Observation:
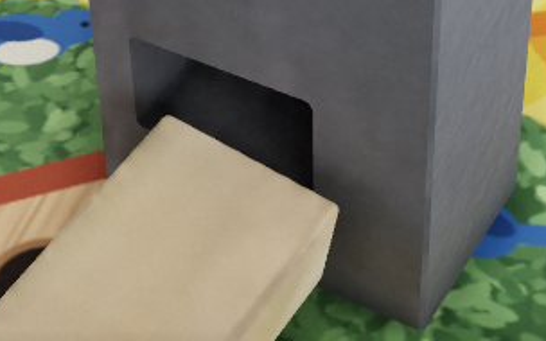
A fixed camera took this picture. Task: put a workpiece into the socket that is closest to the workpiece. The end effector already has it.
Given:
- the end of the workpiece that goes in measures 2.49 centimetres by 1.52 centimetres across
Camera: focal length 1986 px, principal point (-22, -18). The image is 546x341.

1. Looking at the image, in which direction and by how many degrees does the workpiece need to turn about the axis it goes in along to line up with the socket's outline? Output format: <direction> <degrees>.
counterclockwise 9

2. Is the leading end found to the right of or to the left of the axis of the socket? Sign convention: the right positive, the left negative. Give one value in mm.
8.4

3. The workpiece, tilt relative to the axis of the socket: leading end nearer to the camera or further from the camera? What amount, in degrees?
Further, 1 deg

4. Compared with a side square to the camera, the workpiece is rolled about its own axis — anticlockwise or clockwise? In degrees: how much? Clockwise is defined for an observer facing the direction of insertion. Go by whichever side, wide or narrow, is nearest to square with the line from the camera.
Anticlockwise, 16 deg

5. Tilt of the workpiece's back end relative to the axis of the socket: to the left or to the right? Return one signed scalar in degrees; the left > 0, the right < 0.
1

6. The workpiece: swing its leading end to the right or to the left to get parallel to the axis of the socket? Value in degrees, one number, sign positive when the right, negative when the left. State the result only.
-1

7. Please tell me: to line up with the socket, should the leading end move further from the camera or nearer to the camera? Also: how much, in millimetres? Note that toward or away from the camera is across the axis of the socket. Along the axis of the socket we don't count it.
Nearer, 4.3 mm

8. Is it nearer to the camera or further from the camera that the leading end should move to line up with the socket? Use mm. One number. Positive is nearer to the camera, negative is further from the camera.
4.3

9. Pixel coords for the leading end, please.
(245, 193)

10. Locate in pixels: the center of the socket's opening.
(220, 114)

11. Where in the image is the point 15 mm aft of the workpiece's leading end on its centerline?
(183, 272)

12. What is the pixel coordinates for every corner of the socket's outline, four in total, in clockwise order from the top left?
(128, 35), (312, 103), (313, 194), (136, 124)

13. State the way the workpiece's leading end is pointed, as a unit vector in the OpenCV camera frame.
[0.58, -0.57, 0.58]

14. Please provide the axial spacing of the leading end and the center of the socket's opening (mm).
4.3 mm

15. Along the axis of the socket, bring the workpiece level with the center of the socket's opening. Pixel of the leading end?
(261, 171)
